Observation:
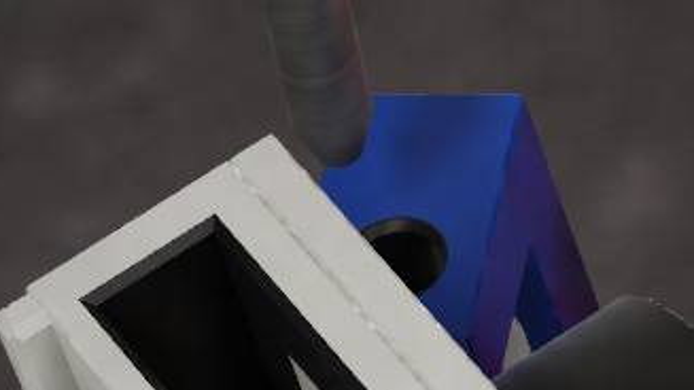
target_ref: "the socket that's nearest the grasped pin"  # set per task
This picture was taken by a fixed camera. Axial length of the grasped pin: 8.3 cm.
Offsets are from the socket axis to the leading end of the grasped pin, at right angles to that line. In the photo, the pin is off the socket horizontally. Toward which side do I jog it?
The right side

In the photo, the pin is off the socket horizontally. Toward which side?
The left side

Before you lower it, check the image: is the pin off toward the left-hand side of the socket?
Yes

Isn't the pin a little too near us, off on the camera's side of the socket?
No

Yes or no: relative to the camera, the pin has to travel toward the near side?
Yes

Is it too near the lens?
No

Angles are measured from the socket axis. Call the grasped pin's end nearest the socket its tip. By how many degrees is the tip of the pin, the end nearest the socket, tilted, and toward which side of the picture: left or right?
5.1° to the left

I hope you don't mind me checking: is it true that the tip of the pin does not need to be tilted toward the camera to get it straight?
No

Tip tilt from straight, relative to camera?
2.8° away from the camera.

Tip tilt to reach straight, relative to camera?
2.8° toward the camera.
